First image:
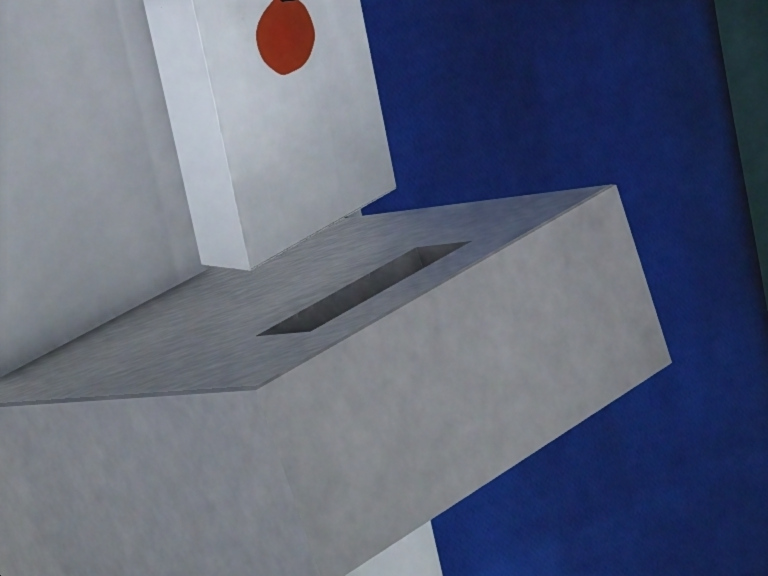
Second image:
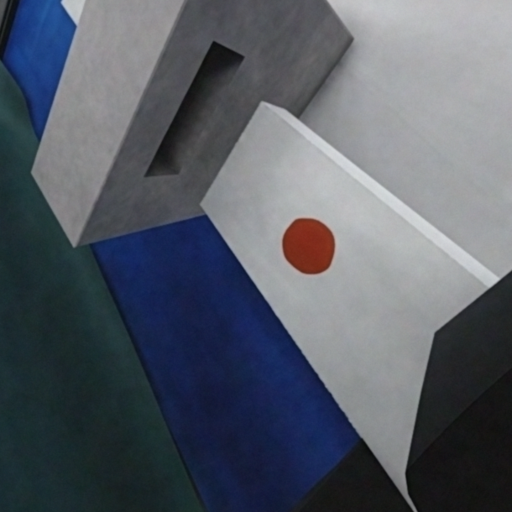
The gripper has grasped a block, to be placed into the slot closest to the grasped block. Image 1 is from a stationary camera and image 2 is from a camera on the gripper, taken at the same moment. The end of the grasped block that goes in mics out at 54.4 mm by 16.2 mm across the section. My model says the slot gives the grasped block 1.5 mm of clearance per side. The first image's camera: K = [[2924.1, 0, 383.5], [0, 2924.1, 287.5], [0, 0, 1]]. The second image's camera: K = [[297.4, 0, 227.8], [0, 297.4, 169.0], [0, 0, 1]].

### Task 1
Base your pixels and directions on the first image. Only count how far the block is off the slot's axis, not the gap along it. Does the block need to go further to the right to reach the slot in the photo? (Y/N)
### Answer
Y
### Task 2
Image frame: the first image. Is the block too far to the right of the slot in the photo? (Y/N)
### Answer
N
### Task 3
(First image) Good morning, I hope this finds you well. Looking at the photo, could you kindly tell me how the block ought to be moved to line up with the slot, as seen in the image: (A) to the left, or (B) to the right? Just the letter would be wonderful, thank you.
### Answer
B
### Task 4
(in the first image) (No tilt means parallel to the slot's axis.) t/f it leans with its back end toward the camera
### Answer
true
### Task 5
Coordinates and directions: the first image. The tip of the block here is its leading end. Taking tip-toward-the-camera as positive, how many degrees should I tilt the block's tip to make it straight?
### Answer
8 degrees
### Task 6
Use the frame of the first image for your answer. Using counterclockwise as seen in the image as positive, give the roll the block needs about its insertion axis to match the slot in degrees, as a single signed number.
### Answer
-2
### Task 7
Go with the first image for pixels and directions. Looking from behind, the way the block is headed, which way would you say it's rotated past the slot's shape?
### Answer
Counterclockwise.
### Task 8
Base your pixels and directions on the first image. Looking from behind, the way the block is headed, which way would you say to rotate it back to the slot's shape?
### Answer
Clockwise.
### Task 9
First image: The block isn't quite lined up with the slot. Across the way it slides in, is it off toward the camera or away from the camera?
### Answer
away
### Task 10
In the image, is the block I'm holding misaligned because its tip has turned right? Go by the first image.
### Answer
No
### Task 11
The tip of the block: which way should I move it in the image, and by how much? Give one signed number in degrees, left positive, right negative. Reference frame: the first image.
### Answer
-7°
